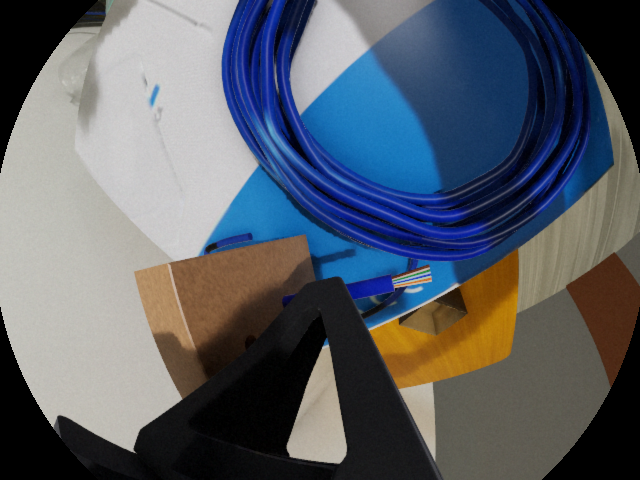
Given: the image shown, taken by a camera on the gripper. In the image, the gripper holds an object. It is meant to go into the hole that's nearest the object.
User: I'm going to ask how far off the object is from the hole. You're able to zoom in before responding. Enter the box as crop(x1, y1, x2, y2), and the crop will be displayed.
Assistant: crop(180, 220, 340, 380)
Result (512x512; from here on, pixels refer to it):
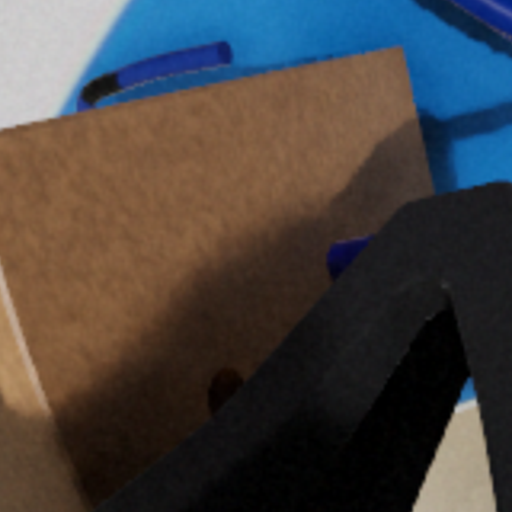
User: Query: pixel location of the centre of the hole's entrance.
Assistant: (228, 398)
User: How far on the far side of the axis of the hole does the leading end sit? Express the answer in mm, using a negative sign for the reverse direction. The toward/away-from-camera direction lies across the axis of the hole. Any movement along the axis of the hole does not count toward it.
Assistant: 5
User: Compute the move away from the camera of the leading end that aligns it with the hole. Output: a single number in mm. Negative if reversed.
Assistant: -5
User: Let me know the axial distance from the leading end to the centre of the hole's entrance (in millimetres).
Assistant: 14
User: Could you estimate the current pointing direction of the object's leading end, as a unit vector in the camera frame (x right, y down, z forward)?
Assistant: [-0.90, 0.26, 0.36]
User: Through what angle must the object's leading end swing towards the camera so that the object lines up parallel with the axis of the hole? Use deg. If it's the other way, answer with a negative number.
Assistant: 4
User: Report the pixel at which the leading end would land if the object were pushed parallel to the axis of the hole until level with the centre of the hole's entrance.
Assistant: (249, 271)
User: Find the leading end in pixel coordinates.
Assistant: (341, 265)
